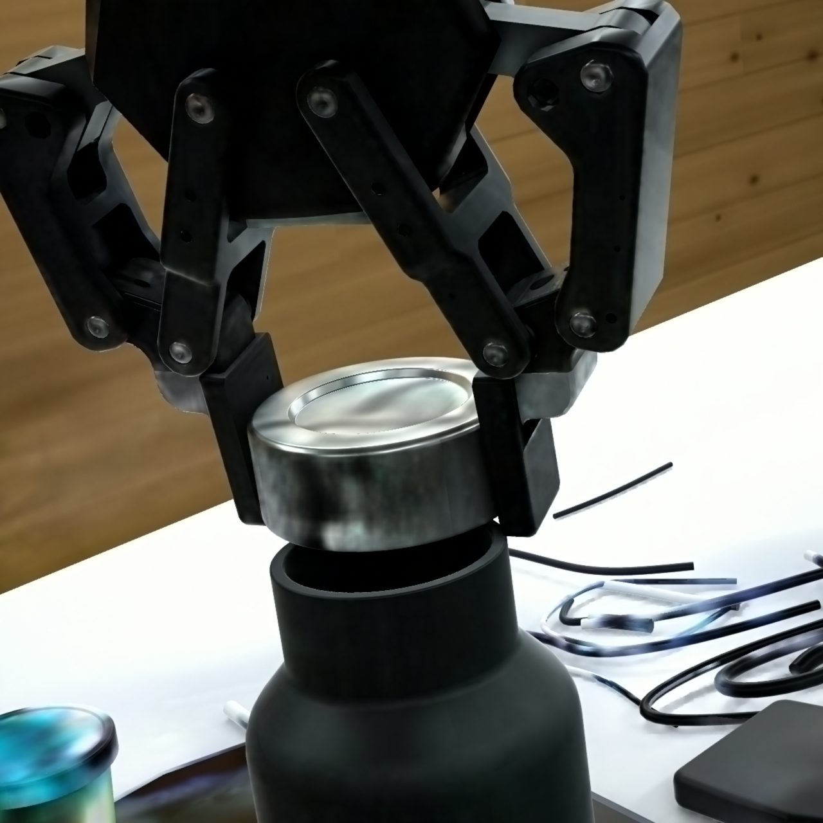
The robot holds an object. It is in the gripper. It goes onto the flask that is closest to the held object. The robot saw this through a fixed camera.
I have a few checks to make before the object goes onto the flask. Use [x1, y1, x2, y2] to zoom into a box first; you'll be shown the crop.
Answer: [150, 260, 620, 730]
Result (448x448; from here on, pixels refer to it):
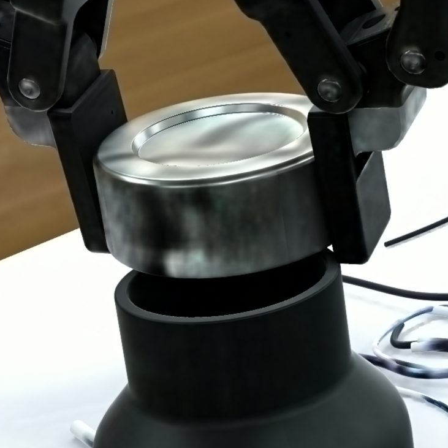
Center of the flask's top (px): [226, 275]
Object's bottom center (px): [233, 225]
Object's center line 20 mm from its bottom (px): [220, 141]
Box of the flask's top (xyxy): [113, 235, 340, 322]
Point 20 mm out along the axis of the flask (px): [214, 187]
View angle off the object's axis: 68°
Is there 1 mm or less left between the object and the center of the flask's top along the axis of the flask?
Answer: No
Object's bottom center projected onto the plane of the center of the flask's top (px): [236, 246]
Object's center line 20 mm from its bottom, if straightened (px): [221, 139]
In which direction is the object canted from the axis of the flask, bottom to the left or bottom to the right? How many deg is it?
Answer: 0°
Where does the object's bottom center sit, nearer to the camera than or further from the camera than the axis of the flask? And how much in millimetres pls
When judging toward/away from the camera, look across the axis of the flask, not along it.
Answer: Further, 17.6 mm
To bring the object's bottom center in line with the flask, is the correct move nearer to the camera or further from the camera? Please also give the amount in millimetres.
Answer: Nearer, 17.6 mm
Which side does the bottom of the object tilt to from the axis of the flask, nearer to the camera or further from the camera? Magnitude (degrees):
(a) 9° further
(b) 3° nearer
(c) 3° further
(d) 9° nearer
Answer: c
